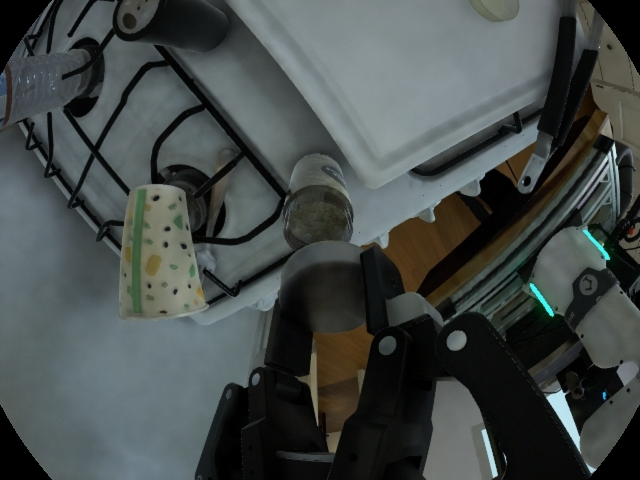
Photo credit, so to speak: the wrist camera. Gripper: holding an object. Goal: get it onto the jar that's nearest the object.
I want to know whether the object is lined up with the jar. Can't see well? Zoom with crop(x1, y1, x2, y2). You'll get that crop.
crop(230, 160, 430, 360)
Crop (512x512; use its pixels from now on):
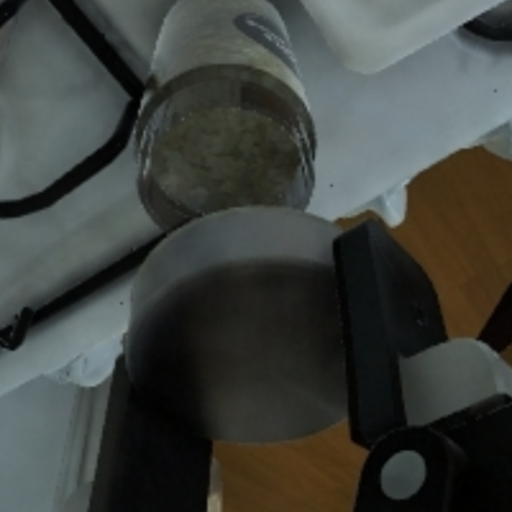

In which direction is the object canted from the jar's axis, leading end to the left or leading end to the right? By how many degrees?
0°

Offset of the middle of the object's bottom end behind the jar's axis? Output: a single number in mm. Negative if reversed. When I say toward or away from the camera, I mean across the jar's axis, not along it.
6.8

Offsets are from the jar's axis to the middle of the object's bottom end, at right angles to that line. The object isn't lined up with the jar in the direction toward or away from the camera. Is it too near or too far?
Too far

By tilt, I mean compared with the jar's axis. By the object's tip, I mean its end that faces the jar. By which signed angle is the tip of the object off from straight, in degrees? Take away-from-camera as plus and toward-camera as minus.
+2°

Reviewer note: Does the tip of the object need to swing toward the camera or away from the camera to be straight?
The tip needs to swing 2° toward the camera.

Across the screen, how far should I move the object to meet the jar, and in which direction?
5.2 mm to the left

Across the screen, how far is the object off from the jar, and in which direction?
5.2 mm to the right

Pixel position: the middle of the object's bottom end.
[257, 311]

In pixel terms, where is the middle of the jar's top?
[225, 182]

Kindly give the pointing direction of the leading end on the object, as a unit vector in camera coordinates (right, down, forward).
[-0.01, -0.53, 0.85]

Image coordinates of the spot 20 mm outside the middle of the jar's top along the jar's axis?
[226, 239]

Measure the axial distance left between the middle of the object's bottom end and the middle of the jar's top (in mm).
32.7 mm

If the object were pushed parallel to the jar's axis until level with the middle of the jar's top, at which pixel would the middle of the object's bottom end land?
[250, 208]

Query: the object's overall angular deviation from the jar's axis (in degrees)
2°
